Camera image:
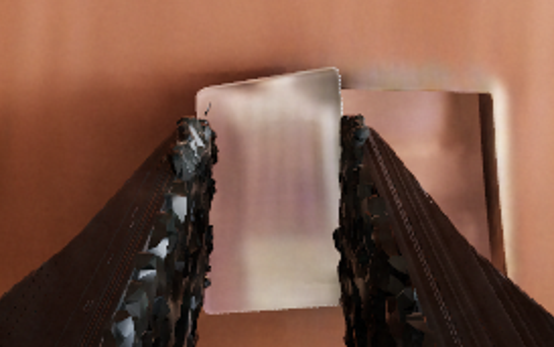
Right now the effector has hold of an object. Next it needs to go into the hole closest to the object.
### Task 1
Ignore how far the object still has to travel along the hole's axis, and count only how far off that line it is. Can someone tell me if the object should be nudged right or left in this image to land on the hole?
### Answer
It should be nudged right.
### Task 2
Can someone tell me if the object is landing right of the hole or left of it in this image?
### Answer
It's landing left of it.
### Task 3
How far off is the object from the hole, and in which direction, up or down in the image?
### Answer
1 mm up
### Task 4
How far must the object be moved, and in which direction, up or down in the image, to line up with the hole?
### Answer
1 mm down
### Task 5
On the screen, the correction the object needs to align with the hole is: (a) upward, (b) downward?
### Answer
(b) downward
